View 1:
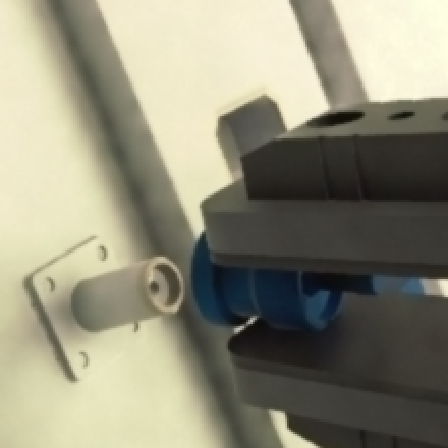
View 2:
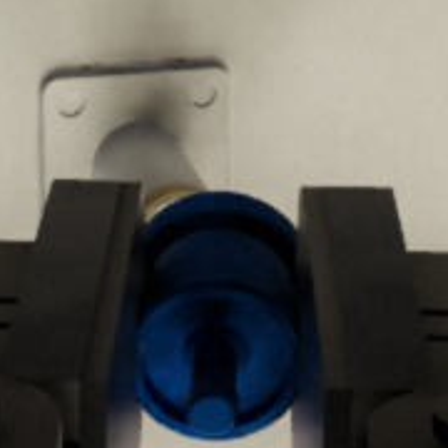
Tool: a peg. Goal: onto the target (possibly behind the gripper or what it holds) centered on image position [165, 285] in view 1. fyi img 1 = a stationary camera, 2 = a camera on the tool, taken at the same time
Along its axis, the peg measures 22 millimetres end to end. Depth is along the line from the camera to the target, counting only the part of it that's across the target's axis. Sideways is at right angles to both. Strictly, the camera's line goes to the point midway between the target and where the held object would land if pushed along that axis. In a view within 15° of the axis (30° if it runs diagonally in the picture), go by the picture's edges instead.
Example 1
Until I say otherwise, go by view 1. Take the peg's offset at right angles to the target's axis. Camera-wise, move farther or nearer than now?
Farther
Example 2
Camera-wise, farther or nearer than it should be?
Nearer
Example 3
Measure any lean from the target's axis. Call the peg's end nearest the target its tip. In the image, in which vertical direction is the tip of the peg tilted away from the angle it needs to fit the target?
Up
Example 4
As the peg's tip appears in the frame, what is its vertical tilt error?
Tip tilted up
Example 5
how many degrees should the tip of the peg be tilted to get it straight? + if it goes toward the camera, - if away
-6°
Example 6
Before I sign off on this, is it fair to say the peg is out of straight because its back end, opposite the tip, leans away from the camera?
Yes
